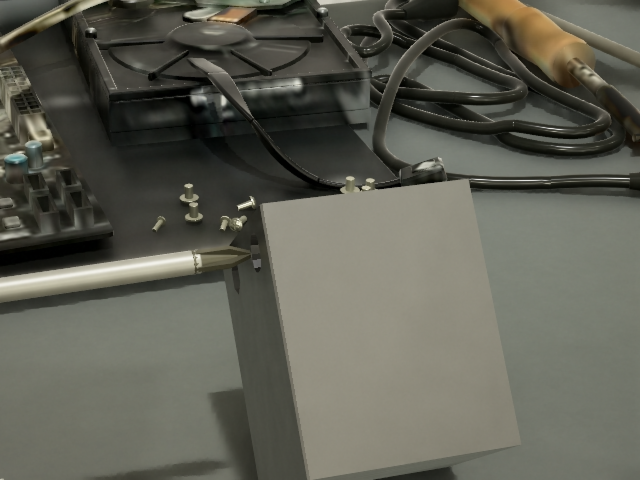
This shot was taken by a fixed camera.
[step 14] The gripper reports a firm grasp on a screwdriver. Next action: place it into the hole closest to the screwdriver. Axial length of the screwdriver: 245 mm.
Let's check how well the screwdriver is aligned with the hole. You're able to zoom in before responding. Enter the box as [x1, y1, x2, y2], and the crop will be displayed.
[140, 200, 270, 330]
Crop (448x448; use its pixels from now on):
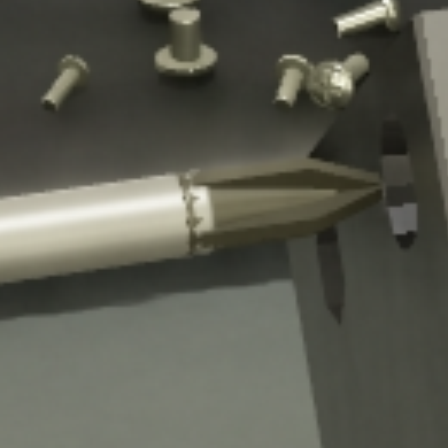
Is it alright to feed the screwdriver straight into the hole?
Yes. It's lined up and straight, so guide it straight in.
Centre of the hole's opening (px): (398, 182)
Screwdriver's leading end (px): (380, 187)
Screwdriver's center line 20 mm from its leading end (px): (91, 228)
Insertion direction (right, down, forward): [0.96, -0.12, 0.25]
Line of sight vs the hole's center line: 78 degrees
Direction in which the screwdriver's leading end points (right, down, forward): [0.96, -0.14, 0.24]
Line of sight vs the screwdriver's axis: 79 degrees
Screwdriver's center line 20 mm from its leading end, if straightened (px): (91, 224)
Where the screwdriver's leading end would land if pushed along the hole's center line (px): (399, 184)
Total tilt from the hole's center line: 1 degree
